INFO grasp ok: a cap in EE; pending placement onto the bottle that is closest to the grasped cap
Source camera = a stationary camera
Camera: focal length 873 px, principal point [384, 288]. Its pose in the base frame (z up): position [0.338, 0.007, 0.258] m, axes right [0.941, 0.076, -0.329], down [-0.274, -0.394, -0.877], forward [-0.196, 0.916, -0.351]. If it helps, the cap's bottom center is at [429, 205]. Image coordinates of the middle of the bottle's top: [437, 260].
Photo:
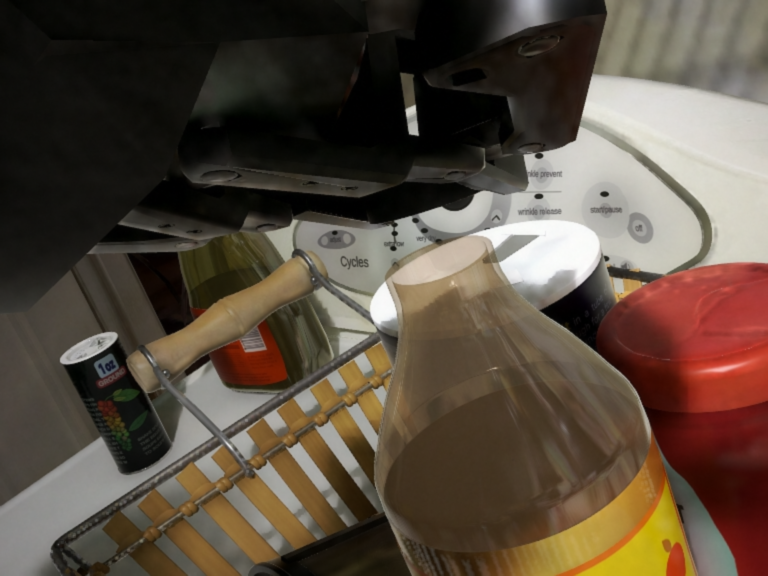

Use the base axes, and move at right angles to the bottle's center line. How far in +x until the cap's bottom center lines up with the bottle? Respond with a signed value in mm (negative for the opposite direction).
-1.0

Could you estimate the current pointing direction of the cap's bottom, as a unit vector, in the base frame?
[0.00, -0.21, -0.98]

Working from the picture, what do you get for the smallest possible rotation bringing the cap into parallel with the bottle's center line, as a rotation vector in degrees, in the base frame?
[12, 0, 0]

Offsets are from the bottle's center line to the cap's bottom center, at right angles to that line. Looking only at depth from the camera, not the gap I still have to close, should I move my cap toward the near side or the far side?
Toward the near side.

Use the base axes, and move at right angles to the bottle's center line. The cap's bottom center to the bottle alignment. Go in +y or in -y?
-y

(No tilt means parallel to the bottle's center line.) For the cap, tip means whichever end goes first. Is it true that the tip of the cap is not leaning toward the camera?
No

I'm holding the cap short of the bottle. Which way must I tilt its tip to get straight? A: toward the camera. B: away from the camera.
B

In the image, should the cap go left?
Yes

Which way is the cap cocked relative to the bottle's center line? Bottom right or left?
left

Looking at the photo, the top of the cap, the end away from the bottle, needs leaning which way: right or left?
left

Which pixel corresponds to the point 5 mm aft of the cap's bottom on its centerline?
[423, 185]

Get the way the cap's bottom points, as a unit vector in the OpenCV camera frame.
[0.31, 0.94, 0.15]

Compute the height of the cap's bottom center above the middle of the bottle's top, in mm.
10.0

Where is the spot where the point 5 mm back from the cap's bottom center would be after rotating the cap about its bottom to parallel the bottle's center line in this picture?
[423, 186]
